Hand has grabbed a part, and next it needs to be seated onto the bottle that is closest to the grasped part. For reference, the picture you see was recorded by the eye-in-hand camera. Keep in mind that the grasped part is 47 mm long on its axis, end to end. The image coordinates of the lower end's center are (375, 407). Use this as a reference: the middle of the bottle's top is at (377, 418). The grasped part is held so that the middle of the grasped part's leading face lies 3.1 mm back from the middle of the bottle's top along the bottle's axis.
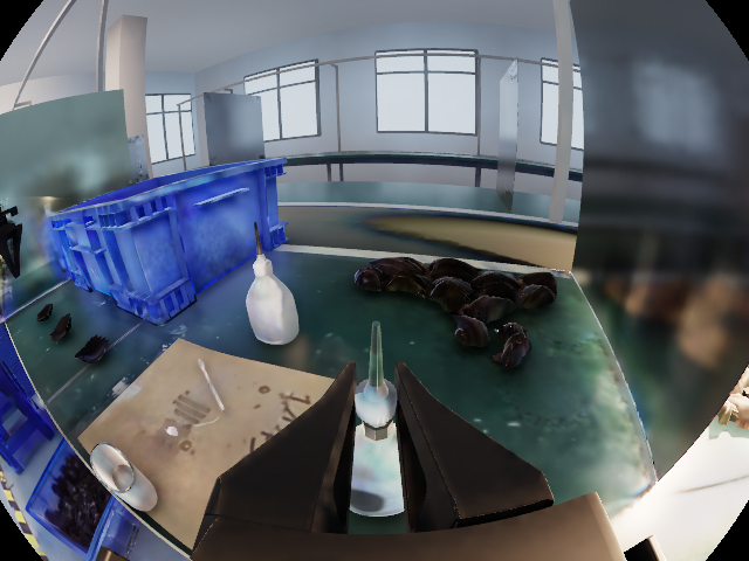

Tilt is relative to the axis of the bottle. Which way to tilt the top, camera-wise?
Away from the camera.
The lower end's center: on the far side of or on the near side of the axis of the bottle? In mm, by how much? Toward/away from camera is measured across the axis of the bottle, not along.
Far side, 3.2 mm
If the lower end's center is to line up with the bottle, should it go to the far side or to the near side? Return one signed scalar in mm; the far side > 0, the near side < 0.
-3.2
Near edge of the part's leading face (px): (376, 425)
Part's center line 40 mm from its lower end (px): (375, 339)
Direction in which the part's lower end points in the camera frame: [0.00, 0.81, 0.59]
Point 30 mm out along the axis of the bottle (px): (375, 363)
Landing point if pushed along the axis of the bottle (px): (375, 411)
